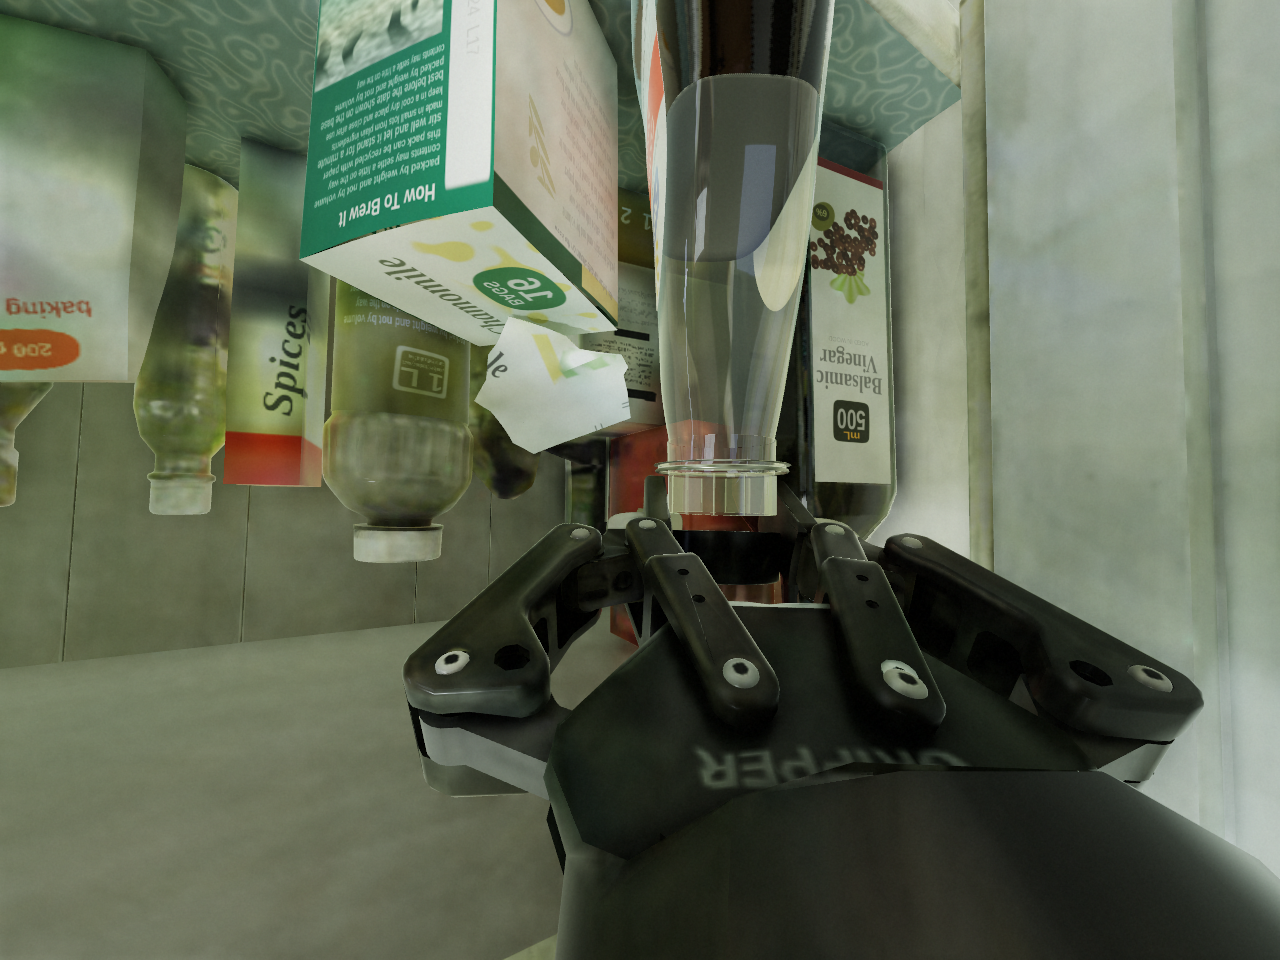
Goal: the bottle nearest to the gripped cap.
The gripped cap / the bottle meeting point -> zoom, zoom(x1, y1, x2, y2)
zoom(570, 450, 800, 680)
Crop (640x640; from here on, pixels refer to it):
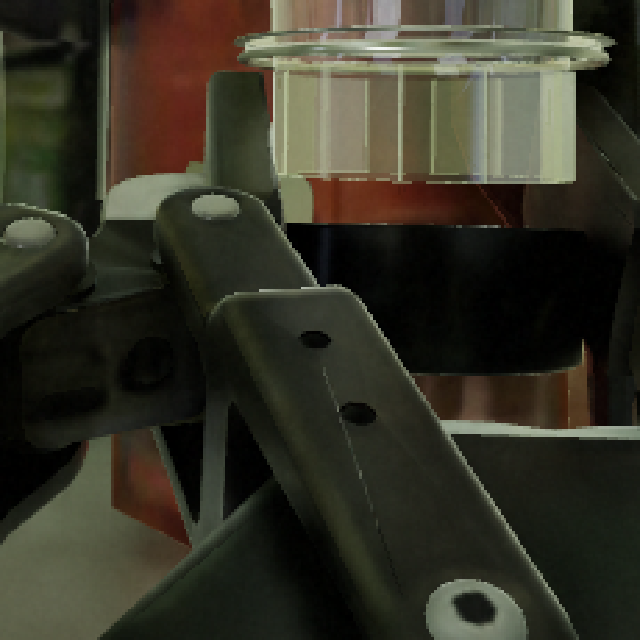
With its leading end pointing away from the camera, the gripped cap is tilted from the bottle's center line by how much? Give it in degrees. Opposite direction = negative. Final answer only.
4
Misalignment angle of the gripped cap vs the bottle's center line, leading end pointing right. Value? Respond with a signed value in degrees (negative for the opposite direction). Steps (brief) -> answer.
Leading end at [413, 226]
10 mm back along its center line: [412, 308]
If it were straight, that would be at [412, 307]
The difference has a component of 0.2 px right
At about 8.3 px/mm, that's 0.2 / 8.3 = 0.0 mm
Its tail end leans asin(0.0 / 10) = 0° that way
Final answer: 0
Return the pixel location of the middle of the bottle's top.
[417, 177]
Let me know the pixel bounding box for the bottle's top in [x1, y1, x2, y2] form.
[271, 172, 570, 183]
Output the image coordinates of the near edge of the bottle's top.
[417, 181]
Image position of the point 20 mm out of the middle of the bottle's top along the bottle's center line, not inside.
[415, 349]
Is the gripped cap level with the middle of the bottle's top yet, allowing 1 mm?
no
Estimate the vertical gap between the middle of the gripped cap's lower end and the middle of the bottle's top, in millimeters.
6.3
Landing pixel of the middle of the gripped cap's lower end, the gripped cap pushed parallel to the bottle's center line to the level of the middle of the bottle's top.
[414, 175]
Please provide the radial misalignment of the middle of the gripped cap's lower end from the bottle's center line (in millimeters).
8.2
